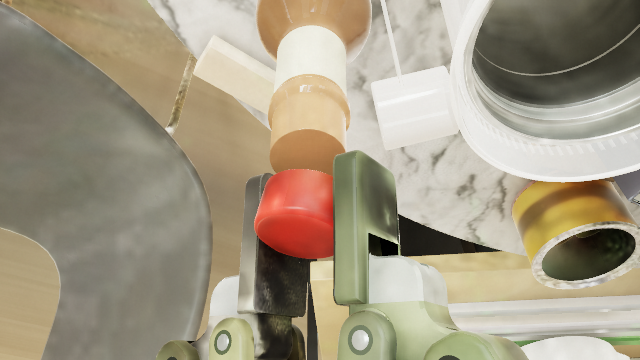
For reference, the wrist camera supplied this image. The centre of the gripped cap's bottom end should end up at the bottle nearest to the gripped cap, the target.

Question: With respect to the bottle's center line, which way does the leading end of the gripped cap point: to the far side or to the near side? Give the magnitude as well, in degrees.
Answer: near side, 10.2°
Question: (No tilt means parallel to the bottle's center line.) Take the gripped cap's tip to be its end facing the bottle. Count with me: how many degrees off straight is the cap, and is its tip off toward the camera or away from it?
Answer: 10.2 degrees, toward the camera.
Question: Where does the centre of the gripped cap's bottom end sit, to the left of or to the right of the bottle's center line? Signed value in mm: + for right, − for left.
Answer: 1
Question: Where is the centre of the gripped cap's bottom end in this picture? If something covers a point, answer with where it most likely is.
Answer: (309, 197)
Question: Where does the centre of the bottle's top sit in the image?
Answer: (308, 159)
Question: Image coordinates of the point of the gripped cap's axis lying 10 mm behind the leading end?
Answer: (304, 229)
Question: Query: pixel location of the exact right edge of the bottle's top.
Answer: (347, 159)
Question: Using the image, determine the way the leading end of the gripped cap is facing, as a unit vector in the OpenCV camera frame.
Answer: [0.13, -0.81, 0.57]
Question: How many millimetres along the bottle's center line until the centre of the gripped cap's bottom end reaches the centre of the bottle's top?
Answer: 15 mm
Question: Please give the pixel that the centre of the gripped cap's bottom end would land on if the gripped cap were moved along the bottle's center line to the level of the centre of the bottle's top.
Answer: (310, 159)
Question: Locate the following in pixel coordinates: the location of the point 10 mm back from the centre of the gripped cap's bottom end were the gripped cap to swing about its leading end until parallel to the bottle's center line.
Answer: (309, 226)
